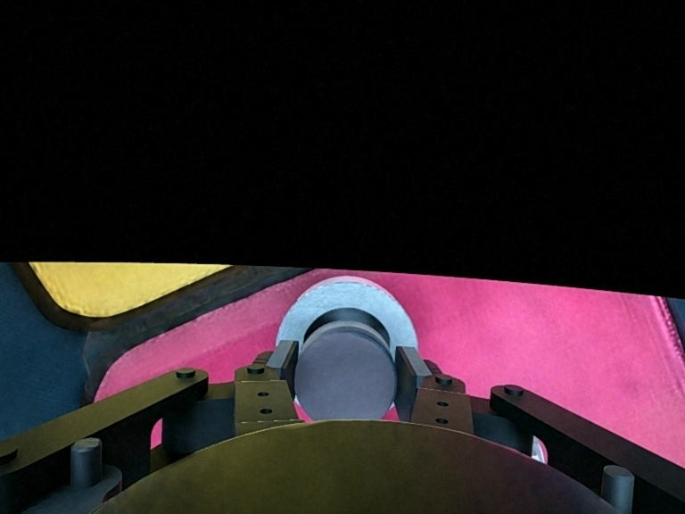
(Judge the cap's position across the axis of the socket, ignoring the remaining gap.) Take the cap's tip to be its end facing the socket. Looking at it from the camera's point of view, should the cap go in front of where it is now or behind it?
front
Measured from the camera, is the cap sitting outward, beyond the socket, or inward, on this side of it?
Outward
